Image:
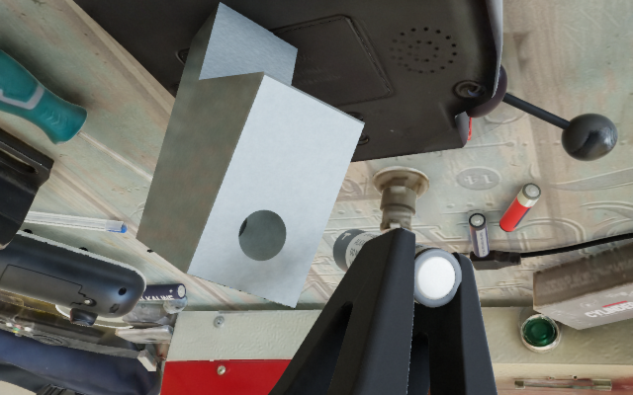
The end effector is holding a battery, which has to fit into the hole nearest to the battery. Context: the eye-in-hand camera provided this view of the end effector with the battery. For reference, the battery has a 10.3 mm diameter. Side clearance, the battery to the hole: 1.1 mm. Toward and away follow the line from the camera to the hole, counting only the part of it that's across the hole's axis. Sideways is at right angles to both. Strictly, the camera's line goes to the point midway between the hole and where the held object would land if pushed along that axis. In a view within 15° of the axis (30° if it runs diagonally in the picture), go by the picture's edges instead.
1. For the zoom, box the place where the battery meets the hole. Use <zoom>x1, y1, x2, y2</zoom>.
<zoom>200, 120, 440, 360</zoom>
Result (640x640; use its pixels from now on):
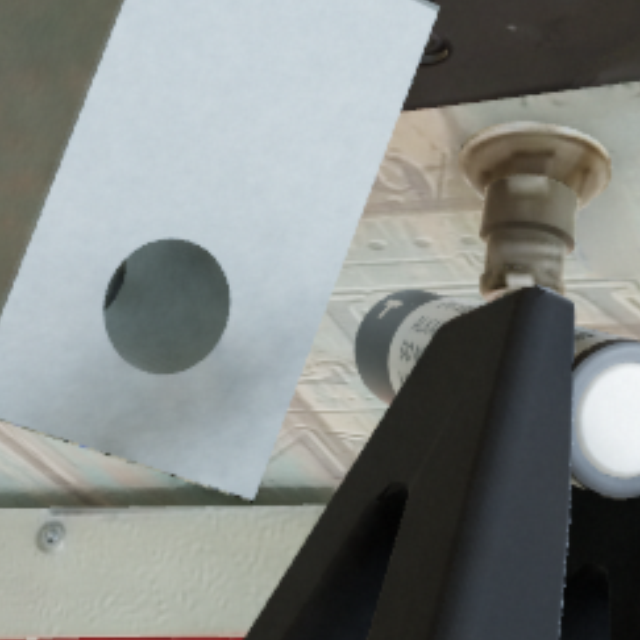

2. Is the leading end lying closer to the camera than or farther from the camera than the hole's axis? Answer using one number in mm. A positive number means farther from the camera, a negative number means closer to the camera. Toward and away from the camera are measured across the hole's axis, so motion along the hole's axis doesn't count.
+14.9

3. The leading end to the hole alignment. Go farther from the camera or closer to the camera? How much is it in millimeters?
closer, 14.9 mm

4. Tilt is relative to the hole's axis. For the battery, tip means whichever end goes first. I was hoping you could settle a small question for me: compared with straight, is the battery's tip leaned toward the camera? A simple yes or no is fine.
No

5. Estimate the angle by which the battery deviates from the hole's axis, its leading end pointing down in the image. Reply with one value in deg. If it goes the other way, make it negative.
0

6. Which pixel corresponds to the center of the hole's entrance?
(168, 306)

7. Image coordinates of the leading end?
(403, 346)

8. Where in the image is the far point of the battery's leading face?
(453, 365)

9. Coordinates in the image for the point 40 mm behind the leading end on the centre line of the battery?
(600, 411)

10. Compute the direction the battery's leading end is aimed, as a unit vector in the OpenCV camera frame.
[-0.28, -0.03, 0.96]

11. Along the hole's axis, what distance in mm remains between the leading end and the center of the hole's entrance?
16.2 mm

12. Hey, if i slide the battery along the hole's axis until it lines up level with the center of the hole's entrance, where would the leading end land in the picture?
(316, 315)
